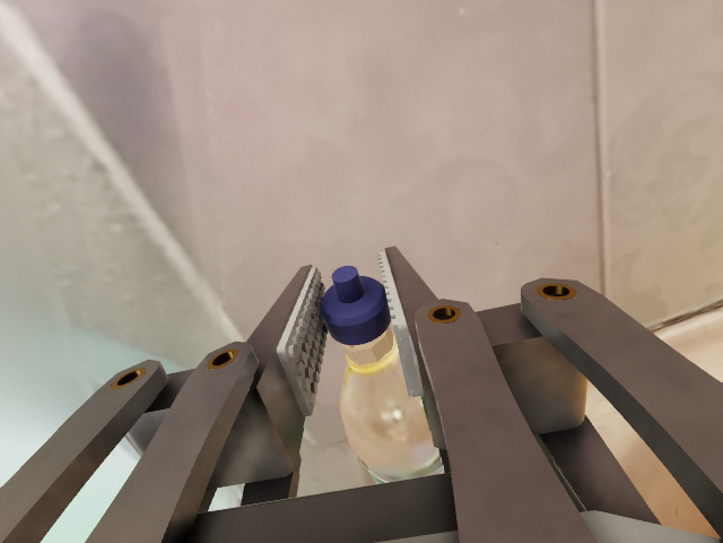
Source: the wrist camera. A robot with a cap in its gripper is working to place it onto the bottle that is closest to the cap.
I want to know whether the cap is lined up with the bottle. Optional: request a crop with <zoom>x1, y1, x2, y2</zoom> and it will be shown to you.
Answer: <zoom>290, 260, 420, 390</zoom>
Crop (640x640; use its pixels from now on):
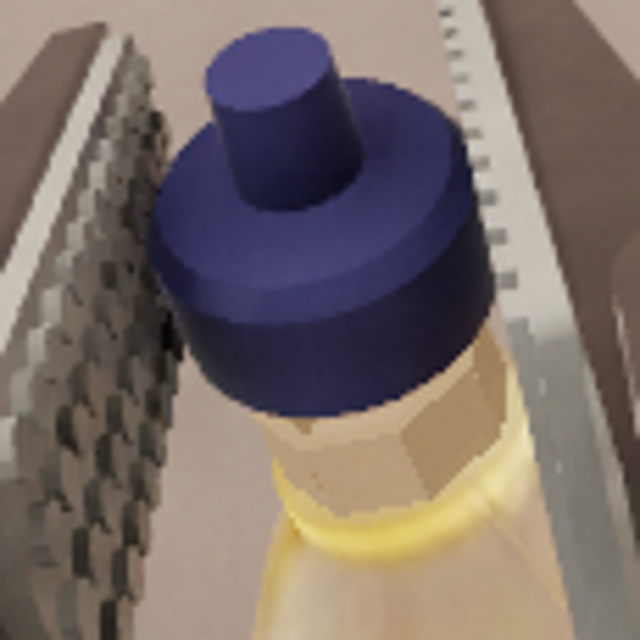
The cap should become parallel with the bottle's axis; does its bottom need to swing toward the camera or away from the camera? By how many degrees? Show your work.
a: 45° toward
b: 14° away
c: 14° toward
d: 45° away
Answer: If it were straight, the cap would be seen about 59° from end-on
It's seen about 45° from end-on
Its back end leans 59 - 45 = 14° toward the camera, so its bottom points away from the camera
Answer: c
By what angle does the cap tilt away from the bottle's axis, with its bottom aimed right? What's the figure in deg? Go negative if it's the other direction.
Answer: -6
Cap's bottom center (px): (339, 286)
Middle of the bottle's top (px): (366, 358)
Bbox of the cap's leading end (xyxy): [183, 175, 499, 419]
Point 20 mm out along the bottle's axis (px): (264, 153)
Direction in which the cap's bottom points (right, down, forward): [0.22, 0.78, 0.59]
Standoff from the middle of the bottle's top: 6.8 mm
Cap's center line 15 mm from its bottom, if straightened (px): (260, 127)
